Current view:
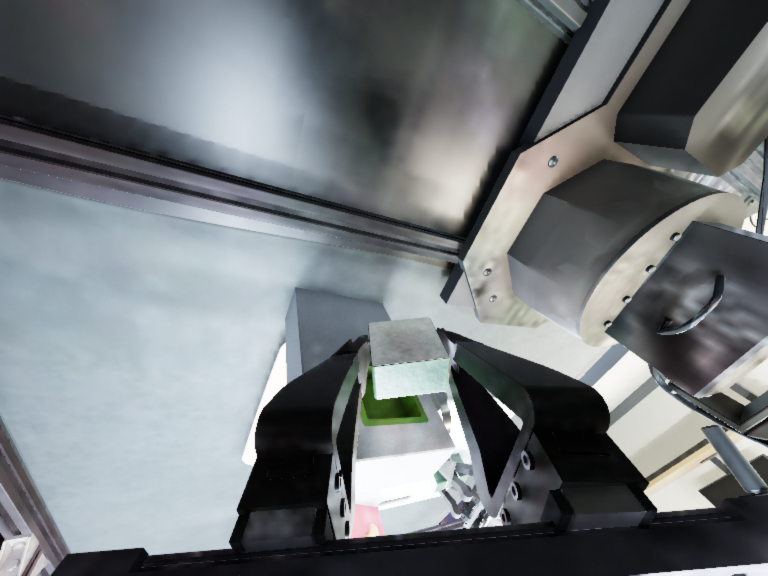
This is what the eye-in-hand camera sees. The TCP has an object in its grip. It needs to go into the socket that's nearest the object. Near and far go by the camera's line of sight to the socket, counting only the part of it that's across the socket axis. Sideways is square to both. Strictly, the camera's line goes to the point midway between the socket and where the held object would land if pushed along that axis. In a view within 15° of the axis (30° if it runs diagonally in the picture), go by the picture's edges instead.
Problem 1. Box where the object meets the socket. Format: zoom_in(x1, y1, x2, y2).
zoom_in(290, 260, 520, 490)
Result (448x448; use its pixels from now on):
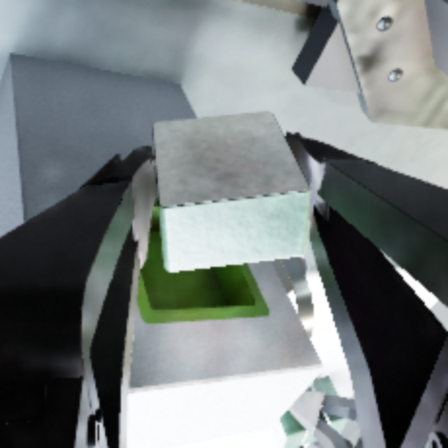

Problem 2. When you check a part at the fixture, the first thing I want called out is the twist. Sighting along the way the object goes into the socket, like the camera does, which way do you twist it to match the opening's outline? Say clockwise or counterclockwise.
counterclockwise

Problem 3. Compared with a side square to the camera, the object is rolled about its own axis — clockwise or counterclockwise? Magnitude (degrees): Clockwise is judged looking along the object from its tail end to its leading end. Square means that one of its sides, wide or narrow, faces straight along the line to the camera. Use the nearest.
9° counterclockwise

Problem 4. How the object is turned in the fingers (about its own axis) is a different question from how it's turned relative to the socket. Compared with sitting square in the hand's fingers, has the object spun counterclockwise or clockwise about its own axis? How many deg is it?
3° counterclockwise

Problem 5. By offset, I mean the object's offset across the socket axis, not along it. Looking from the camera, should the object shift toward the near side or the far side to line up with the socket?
Far side
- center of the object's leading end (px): (224, 214)
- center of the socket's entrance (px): (187, 253)
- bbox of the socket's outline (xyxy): [122, 204, 257, 310]
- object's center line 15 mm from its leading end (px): (223, 171)
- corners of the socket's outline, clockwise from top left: (122, 204), (214, 209), (257, 305), (151, 310)
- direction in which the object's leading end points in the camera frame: [0.06, 0.91, 0.41]
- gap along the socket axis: 30 mm
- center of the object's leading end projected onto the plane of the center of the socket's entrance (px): (182, 281)
